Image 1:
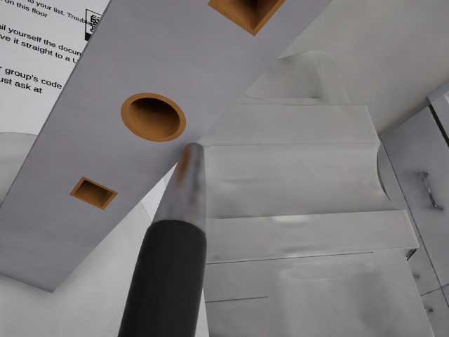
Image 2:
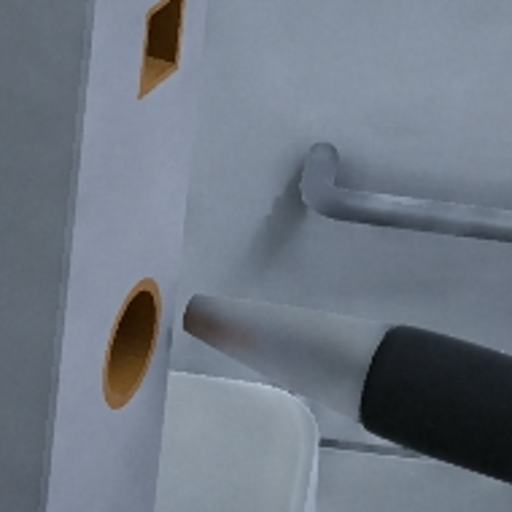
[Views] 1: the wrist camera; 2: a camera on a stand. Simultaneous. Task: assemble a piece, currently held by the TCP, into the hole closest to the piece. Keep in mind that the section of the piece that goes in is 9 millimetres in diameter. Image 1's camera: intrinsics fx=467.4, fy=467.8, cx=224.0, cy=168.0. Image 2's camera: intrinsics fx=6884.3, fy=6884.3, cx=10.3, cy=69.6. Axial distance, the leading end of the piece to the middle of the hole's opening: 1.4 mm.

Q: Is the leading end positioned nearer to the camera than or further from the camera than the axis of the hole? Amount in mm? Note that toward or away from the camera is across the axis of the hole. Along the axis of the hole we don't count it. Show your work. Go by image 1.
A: Image 1: leading end at (194, 148), hole at (153, 118)
Image 2: leading end at (190, 312), hole at (132, 343)
Let g be the gap along the axis, d the offset away from image 1's camera, and s the offset to the right in image 1
s ≈ 8.7 mm
In image 1 it looks 2.9 mm out along the axis: 0.7 g + 0.71 d - 0.05 s = 2.9
In image 2 it looks 4.2 mm out along the axis: 0.94 g + 0.25 d + 0.23 s = 4.2
Solving: g = 1.5 mm, d = 3.2 mm
Answer: 3.2 mm further
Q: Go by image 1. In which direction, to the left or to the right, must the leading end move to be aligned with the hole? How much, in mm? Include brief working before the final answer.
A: Leading end at (194, 148), hole at (153, 118)
Gap along the axis ≈ 1.4 mm
Pushed straight in, it lands at (196, 143)
Its miss has a component of 47.4 px to the right
Scale that way ≈ 5.48 px/mm
Offset = 47.4 / 5.48 = 8.6 mm
Answer: 8.6 mm left
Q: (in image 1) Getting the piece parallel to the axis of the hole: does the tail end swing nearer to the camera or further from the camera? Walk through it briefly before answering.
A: If it were straight, the piece would be seen about 47° from end-on
It's seen about 51° from end-on
Its tail end leans 51 - 47 = 4° further from the camera, so its leading end points nearer to the camera
Answer: Nearer
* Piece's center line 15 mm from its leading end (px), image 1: (180, 217)
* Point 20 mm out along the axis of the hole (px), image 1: (125, 207)
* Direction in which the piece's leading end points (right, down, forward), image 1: [0.12, -0.79, 0.60]
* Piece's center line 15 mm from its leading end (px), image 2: (346, 364)
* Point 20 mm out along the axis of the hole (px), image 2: (342, 403)
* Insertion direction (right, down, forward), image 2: [-0.90, -0.24, 0.37]
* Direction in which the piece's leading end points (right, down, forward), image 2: [-0.90, -0.30, 0.31]
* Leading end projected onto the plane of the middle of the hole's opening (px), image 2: (175, 308)
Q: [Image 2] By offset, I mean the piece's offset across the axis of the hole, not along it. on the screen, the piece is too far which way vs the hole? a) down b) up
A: b
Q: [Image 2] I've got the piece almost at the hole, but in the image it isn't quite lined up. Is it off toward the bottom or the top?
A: top
